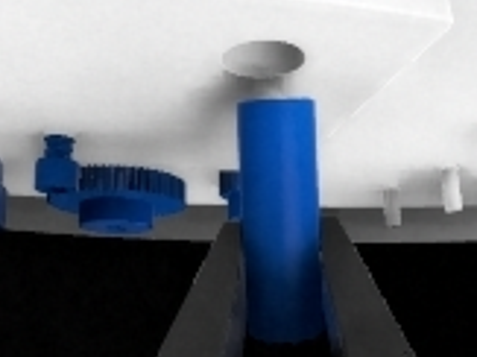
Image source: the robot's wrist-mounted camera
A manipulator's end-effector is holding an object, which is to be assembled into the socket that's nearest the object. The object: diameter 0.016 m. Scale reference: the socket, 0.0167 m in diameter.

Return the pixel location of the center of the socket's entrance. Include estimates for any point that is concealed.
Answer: [263, 60]
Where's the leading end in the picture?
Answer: [275, 99]
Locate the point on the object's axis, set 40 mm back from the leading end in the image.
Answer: [284, 291]
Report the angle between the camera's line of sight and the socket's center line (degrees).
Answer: 64°
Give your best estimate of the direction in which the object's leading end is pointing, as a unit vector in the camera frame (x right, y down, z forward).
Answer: [-0.04, -1.00, 0.00]
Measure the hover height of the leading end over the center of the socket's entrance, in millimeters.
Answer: 6.9 mm
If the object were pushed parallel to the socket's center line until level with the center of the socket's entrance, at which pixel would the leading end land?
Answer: [273, 69]
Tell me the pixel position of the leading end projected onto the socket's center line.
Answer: [264, 92]
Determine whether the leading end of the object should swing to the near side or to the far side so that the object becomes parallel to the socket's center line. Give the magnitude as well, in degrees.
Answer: far side, 21°
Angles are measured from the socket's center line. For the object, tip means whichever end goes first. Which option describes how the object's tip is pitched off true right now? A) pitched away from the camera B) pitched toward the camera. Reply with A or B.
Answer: B
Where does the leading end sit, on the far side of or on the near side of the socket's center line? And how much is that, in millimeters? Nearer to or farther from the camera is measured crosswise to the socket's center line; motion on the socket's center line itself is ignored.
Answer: far side, 4.2 mm
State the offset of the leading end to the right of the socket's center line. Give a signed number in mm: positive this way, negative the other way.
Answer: 2.2
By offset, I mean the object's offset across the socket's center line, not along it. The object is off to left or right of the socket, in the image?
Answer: Right
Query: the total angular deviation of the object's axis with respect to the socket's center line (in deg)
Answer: 21°
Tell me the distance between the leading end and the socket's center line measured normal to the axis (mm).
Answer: 4.7 mm
